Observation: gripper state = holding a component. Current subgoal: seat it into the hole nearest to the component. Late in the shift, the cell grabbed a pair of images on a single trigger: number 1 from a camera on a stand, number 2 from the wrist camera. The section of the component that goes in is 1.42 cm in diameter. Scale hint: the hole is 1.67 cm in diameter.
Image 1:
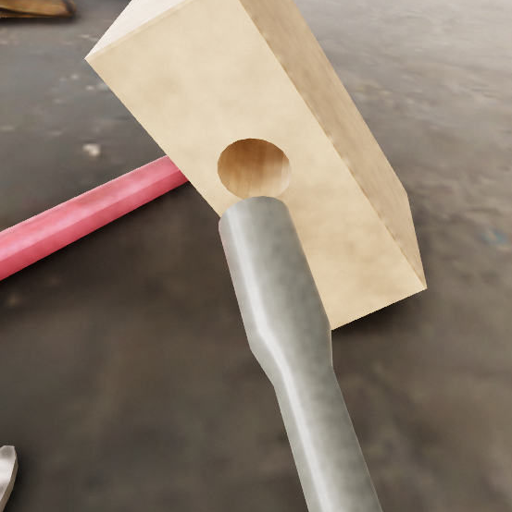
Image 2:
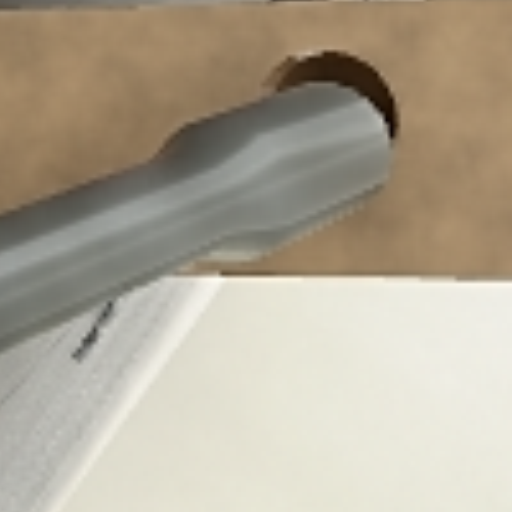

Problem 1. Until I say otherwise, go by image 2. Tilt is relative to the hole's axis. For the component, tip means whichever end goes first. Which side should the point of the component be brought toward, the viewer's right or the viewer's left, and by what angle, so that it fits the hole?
The viewer's left, 20.0°
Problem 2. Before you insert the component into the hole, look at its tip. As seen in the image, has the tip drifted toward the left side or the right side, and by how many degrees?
The right side, 20.0 degrees
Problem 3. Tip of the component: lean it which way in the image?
Left
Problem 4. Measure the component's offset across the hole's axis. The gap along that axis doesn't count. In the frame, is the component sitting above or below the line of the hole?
Below
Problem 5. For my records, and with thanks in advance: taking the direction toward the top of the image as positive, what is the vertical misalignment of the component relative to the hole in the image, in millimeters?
-2.6 mm
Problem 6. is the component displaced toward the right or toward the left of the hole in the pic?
toward the right
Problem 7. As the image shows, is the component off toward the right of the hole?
Yes
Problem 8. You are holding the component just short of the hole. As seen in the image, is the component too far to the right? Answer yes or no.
Yes
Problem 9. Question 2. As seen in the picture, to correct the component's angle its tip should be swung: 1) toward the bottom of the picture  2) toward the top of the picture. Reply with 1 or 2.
1
